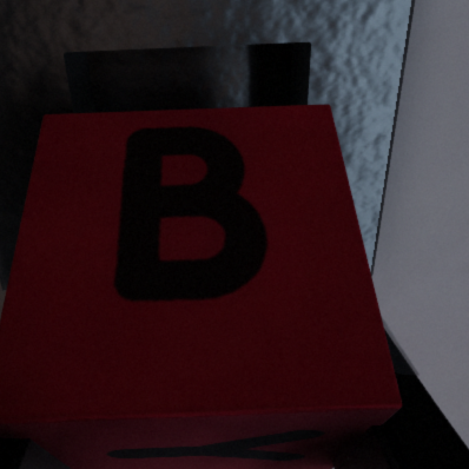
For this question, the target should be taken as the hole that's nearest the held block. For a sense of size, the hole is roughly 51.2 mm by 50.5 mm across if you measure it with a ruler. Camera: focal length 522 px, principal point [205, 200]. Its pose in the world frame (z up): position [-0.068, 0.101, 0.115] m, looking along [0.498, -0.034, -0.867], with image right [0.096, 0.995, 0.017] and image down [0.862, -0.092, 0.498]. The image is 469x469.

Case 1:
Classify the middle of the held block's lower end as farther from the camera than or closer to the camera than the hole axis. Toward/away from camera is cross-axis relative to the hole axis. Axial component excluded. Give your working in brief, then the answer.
Leading end at [192, 192], hole at [193, 158]
Gap along the axis ≈ 11.5 mm
Pushed straight in, it lands at [192, 168]
Its miss has a component of 9.9 px farther from the camera
Scale that way ≈ 3.91 px/mm
Offset = 9.9 / 3.91 = 2.5 mm
Answer: Farther

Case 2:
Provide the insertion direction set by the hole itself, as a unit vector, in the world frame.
[0.00, 0.00, -1.00]

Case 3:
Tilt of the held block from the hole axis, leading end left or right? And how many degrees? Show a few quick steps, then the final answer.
Leading end at [192, 192]
50 mm back along its center line: [198, 447]
If it were straight, that would be at [190, 378]
The difference has a component of 9.0 px right
At about 6.96 px/mm, that's 9.0 / 6.96 = 1.3 mm
Its rear end leans asin(1.3 / 50) = 1° that way, so its leading end points left
Answer: 1 degree left

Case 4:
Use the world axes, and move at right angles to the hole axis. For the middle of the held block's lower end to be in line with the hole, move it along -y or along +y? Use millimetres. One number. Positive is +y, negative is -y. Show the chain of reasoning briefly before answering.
Move right ≈ 0.1 mm, along [0.11, 0.99, 0.00]
Move farther from the camera ≈ -2.5 mm, along [0.99, -0.11, 0.00]
y: 0.1 × 0.99 + -2.5 × -0.11 = 0.4 mm
Answer: 0.4

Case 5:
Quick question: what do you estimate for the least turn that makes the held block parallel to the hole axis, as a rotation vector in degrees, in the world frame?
[-1, -24, 0]

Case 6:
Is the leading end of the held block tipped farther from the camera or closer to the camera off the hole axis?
Closer

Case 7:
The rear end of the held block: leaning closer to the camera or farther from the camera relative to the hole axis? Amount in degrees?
24 degrees farther

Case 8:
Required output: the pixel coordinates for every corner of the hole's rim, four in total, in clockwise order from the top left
[63, 52], [311, 41], [298, 244], [97, 252]

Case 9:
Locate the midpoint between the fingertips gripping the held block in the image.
[194, 275]

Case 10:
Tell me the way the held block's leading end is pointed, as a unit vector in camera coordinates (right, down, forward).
[-0.03, -0.81, 0.58]

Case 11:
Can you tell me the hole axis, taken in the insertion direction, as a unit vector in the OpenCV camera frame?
[-0.02, -0.50, 0.87]

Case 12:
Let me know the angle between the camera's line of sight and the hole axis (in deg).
25

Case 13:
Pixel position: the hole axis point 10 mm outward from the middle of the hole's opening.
[193, 178]

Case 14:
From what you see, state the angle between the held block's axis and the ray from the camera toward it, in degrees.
53

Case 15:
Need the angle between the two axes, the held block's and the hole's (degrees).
24
